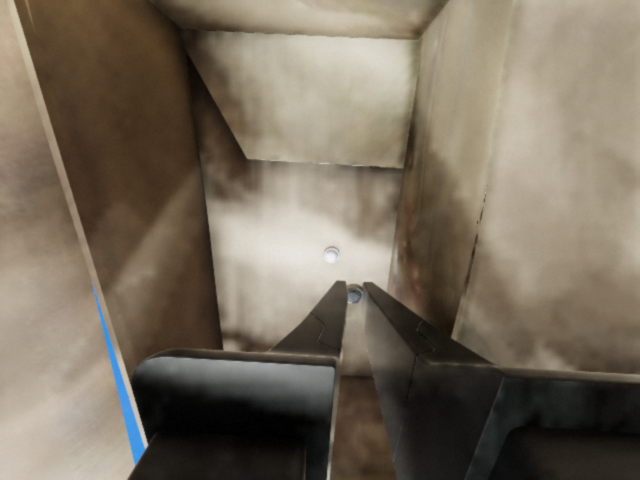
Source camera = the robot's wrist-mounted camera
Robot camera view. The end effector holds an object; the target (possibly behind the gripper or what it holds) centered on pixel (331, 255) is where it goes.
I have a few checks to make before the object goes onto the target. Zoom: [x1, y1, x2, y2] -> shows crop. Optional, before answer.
[300, 220, 400, 320]
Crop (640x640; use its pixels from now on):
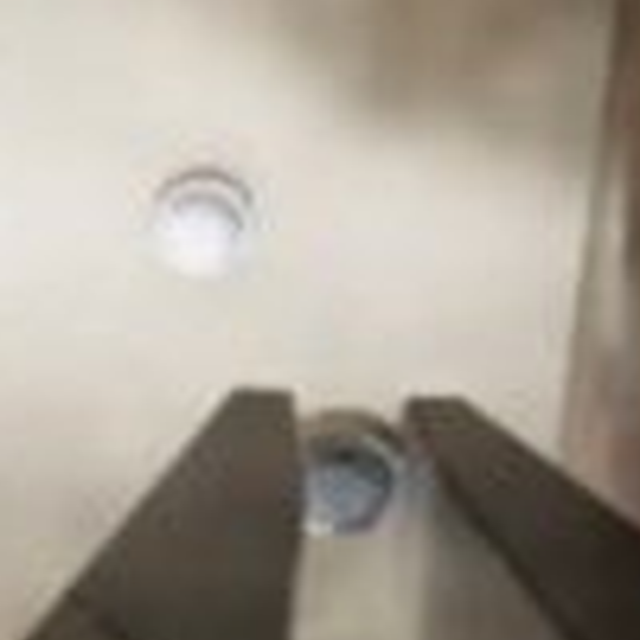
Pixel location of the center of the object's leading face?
(339, 458)
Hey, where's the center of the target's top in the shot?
(202, 230)
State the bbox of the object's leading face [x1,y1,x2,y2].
[274, 403, 405, 510]
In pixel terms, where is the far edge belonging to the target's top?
(210, 277)
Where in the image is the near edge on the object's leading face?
(332, 404)
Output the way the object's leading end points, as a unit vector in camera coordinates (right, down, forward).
[0.04, -0.42, 0.91]
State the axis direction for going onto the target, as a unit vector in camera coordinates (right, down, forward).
[0.01, -0.33, 0.94]
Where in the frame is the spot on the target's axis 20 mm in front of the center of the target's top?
(211, 338)
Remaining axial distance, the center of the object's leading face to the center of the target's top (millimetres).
28.4 mm
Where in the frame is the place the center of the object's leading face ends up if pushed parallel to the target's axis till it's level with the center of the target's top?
(302, 282)
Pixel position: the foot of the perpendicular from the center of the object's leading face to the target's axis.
(215, 395)
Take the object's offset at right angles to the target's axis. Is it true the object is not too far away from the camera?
No
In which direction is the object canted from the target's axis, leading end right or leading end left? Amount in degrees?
Hard to tell from this view: somewhere between 3° left and 31° right. I'd look again from closer, or from another side.
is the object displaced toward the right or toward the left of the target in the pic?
toward the right
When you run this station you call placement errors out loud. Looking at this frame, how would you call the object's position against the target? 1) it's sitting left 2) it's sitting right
2
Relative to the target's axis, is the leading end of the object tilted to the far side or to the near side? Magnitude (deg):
Unclear from this view: probably between 21° to the near side and 16° to the far side. A closer look or another angle would help.
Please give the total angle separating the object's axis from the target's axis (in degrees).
6
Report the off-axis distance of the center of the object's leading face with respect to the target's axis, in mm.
9.7
